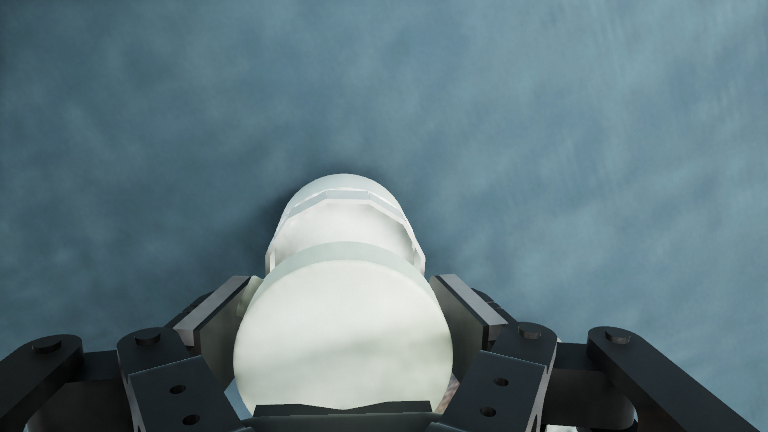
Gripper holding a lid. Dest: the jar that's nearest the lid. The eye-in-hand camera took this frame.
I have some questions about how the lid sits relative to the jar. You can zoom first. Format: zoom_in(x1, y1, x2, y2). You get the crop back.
zoom_in(200, 52, 580, 432)
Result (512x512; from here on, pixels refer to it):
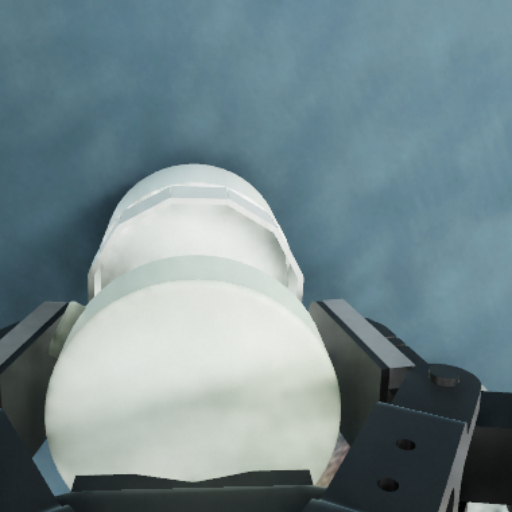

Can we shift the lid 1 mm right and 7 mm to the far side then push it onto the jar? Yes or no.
No. That move goes the wrong way. Move the lid 1 mm right and 7 mm to the near side. Then slide it straight on.

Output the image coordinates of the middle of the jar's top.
[196, 302]

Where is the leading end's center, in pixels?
[195, 379]

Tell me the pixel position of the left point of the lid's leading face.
[61, 387]

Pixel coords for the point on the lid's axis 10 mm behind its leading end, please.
[195, 404]

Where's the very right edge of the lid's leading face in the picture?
[326, 371]

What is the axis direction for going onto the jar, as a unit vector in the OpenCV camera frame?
[-0.10, -0.26, 0.96]

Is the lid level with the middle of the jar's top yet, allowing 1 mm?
no

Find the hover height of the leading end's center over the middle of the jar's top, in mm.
25 mm

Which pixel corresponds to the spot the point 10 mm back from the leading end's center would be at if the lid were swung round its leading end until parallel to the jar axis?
[196, 404]

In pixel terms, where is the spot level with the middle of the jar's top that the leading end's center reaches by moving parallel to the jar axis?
[193, 328]
